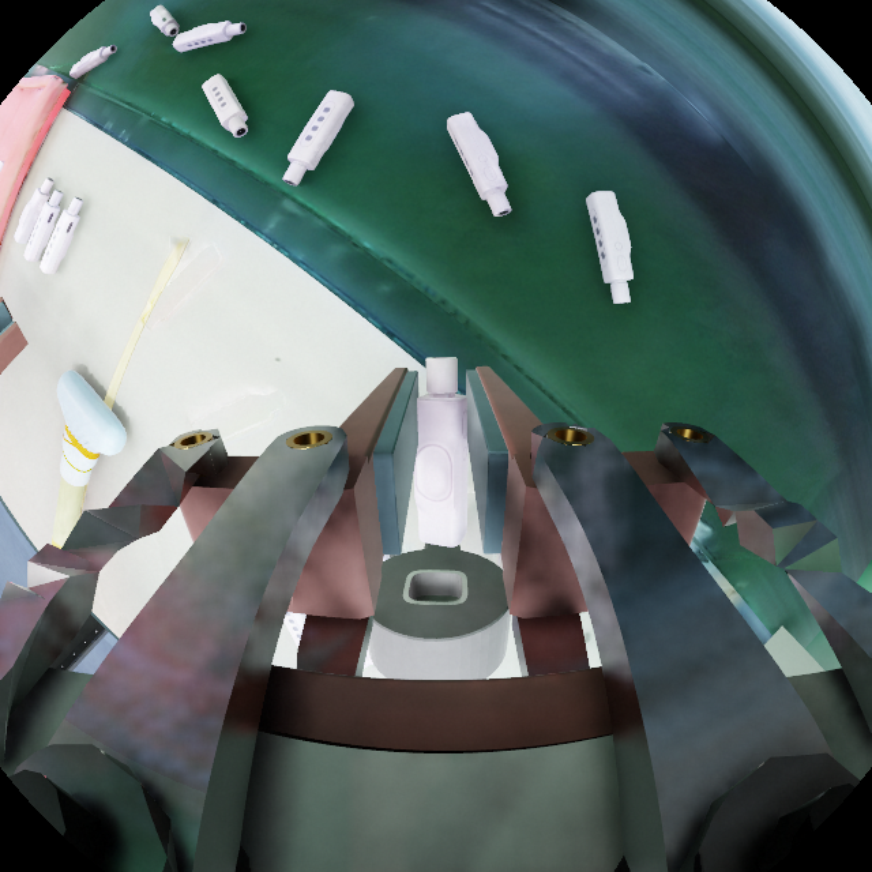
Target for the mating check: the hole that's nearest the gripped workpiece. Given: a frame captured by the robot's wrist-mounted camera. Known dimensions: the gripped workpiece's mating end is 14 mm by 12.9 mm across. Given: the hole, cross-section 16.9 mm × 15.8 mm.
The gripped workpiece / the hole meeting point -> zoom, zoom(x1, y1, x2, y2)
zoom(240, 410, 510, 680)
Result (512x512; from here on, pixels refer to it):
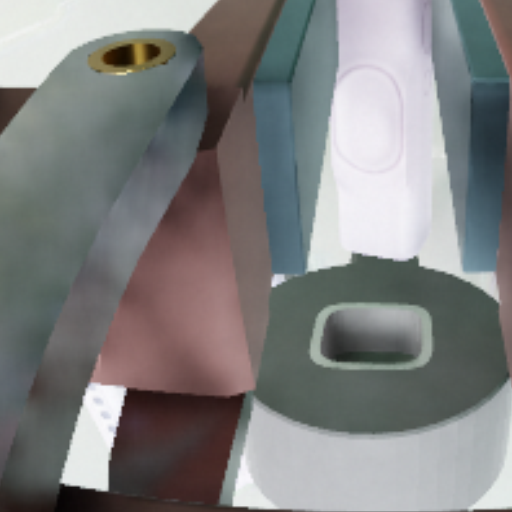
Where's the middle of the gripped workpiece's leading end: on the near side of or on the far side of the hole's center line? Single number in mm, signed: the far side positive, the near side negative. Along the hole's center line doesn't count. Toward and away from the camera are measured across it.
8.9
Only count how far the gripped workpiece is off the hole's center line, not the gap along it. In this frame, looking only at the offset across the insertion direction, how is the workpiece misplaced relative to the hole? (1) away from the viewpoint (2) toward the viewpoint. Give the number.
1
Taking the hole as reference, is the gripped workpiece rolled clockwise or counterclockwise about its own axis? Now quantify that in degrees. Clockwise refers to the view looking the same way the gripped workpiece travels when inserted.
18.2 deg clockwise
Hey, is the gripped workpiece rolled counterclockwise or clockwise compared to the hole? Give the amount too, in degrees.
18.2 deg clockwise
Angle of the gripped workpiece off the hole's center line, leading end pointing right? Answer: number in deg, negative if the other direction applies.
-0.4
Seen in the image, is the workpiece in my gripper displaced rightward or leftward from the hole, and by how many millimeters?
Rightward, 2.8 mm
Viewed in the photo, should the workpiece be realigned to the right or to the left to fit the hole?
Left
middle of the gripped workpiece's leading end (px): (386, 240)
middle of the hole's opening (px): (372, 334)
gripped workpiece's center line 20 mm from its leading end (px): (385, 132)
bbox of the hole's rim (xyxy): [320, 308, 422, 363]
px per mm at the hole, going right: 5.9
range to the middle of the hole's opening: 12.4 cm
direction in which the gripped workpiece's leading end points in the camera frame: [0.02, 0.97, 0.25]
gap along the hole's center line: 13.5 mm
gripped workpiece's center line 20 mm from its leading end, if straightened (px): (384, 132)
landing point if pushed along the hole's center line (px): (387, 305)
